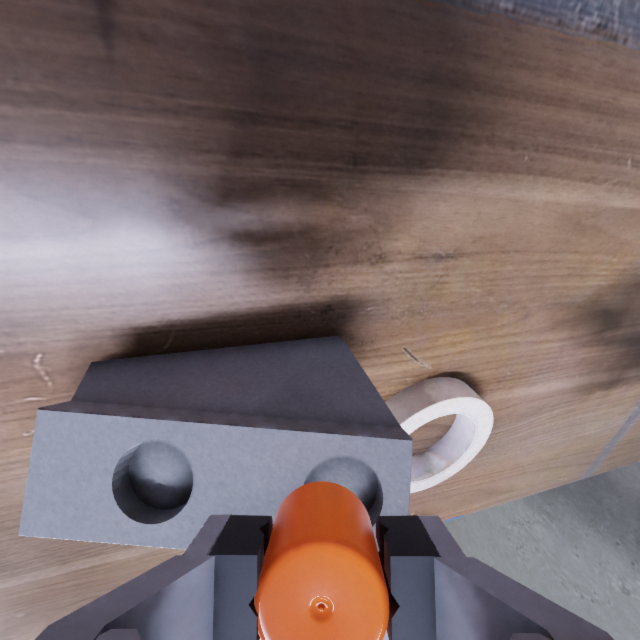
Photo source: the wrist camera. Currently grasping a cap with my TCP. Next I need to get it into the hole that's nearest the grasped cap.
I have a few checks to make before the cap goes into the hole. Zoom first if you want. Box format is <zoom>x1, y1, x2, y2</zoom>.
<zoom>190, 330, 470, 610</zoom>
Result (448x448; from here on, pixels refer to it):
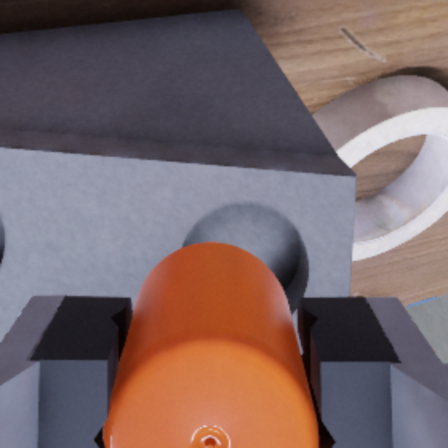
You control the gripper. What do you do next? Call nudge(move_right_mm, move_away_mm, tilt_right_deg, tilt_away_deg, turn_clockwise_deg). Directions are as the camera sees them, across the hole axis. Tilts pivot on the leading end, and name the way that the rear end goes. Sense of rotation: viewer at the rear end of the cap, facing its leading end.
nudge(7.3, 8.1, 1, -1, 0)
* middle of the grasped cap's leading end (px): (211, 323)
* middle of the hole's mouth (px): (243, 268)
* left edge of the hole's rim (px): (178, 274)
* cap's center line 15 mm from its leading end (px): (210, 390)
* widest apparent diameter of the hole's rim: 136 px
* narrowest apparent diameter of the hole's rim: 129 px
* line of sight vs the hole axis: 25 deg
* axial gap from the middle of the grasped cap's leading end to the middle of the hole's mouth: 0.0345 m
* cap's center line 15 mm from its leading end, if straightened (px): (212, 388)
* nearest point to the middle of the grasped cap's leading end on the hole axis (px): (259, 369)
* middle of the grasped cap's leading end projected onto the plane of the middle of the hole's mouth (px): (210, 235)
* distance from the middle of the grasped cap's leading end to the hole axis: 0.0109 m
